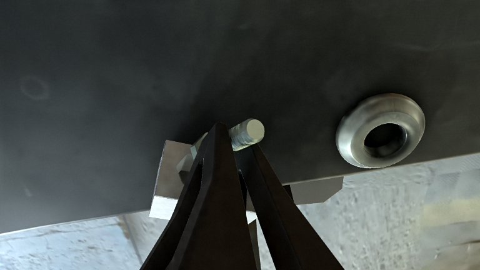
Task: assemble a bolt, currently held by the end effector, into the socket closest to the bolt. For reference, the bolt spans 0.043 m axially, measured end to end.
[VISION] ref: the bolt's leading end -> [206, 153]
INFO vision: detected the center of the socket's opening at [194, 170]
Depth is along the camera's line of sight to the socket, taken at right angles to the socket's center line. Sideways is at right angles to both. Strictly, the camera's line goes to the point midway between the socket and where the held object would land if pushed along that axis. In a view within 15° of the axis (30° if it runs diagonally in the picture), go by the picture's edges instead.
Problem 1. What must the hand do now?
Swing the bolt's rear end 14.4° to the left and 5.0° away from the viewer, pivoting on its leading end. Move the bolt 1.4 mm to the left and 3.9 mm toward the viewer. Then guide it straight in.

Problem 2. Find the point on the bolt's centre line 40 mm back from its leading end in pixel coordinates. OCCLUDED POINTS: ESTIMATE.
[251, 131]

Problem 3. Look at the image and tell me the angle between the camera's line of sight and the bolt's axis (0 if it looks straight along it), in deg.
24.5°

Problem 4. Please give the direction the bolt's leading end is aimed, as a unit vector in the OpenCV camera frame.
[-0.45, 0.22, 0.86]

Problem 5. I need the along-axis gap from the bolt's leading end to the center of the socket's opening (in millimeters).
13.8 mm

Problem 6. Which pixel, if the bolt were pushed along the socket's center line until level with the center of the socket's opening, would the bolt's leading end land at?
[200, 164]
